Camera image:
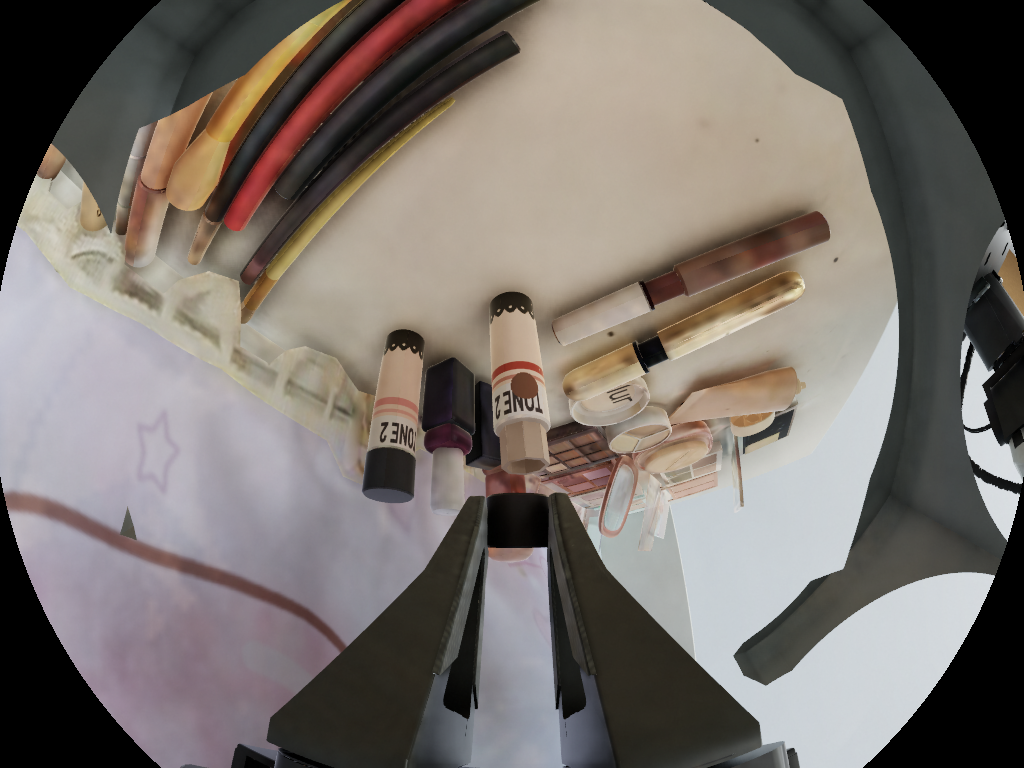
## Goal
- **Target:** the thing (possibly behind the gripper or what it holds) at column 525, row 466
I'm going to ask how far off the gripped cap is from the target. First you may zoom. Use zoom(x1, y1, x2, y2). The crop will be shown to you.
zoom(450, 430, 580, 560)
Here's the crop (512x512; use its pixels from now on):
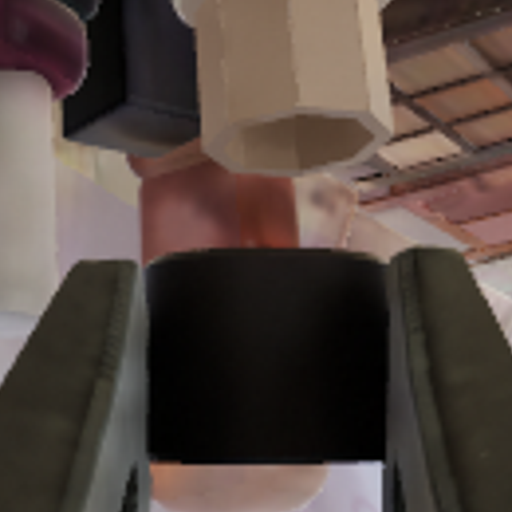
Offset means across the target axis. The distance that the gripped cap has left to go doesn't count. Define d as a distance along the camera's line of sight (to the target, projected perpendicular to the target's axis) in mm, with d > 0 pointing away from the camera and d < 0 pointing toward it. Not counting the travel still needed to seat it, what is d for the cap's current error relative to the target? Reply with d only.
2.6
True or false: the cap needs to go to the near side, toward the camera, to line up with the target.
True
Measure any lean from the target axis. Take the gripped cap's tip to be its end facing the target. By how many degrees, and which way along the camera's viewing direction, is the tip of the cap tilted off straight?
9° toward the camera
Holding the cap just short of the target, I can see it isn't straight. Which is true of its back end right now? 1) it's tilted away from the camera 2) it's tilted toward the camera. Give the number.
1
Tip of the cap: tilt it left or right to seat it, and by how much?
Left by 4°
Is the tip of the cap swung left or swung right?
It's swung right.
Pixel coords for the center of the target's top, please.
[298, 144]
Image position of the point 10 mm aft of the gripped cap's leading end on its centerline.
[268, 388]
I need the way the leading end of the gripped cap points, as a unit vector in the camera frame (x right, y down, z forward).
[0.00, -0.90, 0.43]
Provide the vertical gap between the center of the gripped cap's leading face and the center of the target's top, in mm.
9.0
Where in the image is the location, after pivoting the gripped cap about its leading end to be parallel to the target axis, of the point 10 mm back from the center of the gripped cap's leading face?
[277, 385]
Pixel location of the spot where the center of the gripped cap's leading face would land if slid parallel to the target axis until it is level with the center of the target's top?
[259, 158]
